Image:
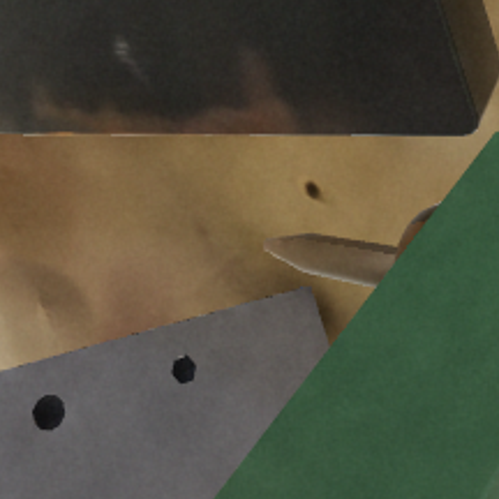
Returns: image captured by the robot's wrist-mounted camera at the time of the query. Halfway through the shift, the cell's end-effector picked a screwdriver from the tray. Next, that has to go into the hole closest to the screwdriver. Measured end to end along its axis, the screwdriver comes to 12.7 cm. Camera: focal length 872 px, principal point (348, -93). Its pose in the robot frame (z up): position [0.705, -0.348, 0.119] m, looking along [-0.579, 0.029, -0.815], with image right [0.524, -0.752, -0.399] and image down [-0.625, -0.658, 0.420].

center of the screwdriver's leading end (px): (268, 244)
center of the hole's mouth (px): (49, 412)
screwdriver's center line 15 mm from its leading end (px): (324, 255)
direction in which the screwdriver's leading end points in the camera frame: [-0.64, 0.18, 0.75]
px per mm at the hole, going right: 4.4
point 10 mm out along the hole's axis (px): (66, 401)
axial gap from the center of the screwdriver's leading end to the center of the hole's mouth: 93 mm
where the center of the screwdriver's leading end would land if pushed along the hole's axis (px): (52, 391)
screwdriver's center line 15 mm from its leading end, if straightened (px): (318, 210)

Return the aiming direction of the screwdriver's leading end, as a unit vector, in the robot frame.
[-0.88, 0.38, -0.28]

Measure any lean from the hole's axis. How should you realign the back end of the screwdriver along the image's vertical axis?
Tilt it up

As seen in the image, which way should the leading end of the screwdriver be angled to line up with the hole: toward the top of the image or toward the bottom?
bottom

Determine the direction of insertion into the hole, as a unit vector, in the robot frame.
[-1.00, 0.07, 0.00]

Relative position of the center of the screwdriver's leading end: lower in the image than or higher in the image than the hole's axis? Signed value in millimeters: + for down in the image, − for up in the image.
-4

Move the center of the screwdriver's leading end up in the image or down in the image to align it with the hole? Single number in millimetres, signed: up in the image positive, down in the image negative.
-4

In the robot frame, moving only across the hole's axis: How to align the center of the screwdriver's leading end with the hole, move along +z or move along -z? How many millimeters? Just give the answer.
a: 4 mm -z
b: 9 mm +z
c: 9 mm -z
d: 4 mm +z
d

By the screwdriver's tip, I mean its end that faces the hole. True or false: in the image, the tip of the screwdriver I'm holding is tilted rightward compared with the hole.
False
